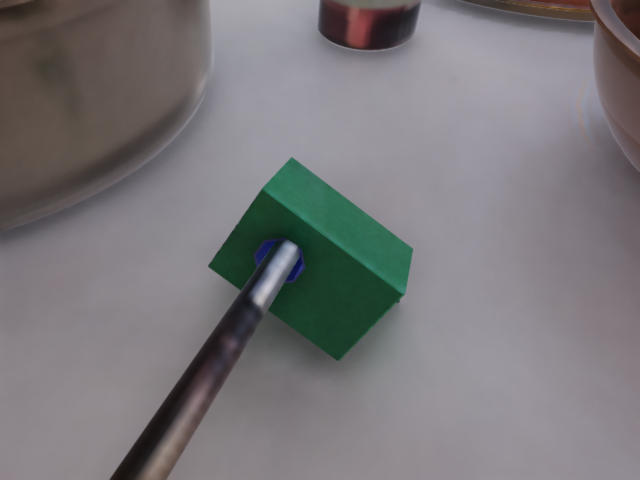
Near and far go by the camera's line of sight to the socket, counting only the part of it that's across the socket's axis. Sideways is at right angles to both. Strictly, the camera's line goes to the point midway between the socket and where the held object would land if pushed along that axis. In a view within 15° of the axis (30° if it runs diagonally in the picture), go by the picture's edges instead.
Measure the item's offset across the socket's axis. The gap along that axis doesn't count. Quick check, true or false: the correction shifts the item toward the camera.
False
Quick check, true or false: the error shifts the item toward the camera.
True
